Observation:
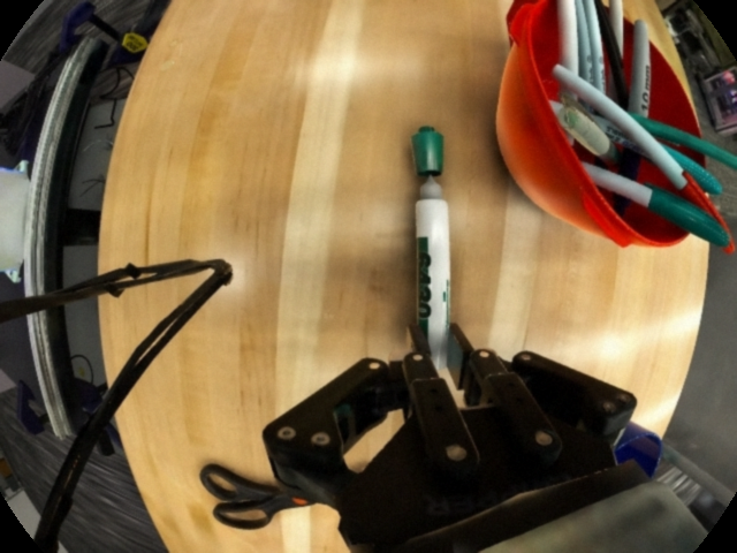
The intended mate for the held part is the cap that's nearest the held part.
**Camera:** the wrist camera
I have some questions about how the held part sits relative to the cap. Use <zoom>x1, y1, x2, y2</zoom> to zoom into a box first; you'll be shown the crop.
<zoom>370, 130, 500, 260</zoom>
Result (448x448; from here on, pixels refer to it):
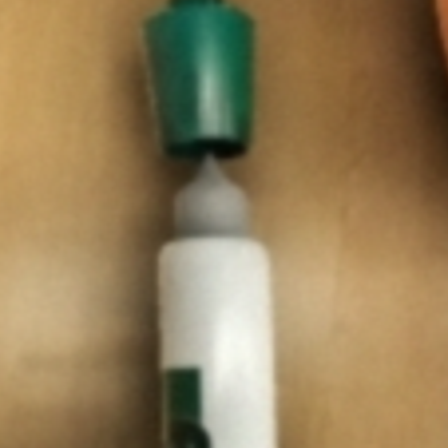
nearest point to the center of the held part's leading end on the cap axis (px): (206, 158)
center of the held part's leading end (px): (209, 154)
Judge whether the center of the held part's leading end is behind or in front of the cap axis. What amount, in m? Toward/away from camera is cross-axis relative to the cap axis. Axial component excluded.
Can't tell exactly from this view: probably between 0.0050 m in front and 0.0060 m behind. A closer look or another angle would help.
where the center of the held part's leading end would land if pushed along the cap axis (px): (208, 147)
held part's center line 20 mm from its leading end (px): (214, 277)
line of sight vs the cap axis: 75°
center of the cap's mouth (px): (205, 150)
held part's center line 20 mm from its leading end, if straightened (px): (214, 277)
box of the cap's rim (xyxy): [162, 139, 249, 160]
